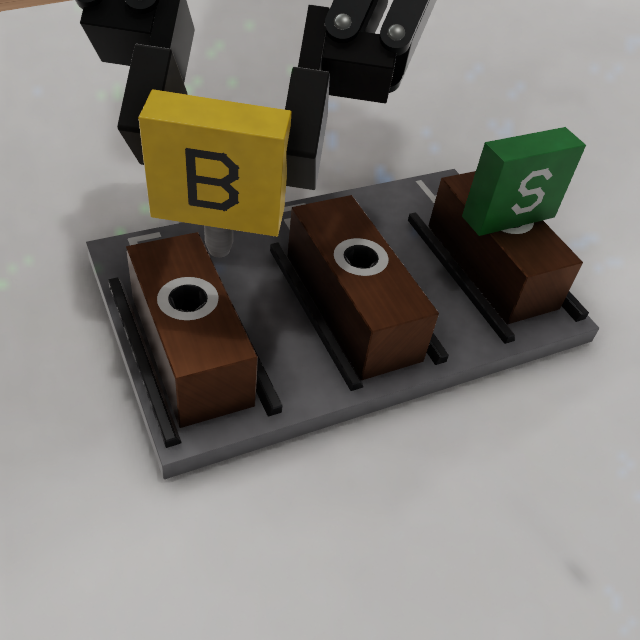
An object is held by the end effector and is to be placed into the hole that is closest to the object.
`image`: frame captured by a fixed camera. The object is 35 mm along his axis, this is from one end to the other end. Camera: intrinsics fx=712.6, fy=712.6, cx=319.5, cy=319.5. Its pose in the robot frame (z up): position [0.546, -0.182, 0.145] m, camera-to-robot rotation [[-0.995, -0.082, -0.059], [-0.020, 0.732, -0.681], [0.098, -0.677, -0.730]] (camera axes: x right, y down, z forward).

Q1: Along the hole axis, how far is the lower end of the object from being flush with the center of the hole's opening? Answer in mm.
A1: 15.3 mm

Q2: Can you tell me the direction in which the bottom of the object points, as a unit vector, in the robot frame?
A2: [0.00, -0.06, -1.00]

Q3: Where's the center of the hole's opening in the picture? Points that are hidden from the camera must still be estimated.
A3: (187, 297)

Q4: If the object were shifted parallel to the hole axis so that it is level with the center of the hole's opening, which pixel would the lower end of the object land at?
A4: (219, 299)

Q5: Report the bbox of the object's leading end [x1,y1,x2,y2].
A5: [207, 242, 231, 259]

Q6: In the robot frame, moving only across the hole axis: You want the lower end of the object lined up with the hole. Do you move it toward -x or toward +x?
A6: +x

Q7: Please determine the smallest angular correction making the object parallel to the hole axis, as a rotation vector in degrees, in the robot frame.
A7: [4, 0, 0]

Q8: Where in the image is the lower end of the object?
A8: (219, 250)

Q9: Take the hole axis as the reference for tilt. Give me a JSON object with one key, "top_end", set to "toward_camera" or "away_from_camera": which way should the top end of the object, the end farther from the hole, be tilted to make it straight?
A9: {"top_end": "away_from_camera"}

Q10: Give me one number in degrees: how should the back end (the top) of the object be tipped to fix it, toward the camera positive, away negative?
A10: -4°

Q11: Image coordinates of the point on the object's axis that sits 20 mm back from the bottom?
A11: (217, 178)
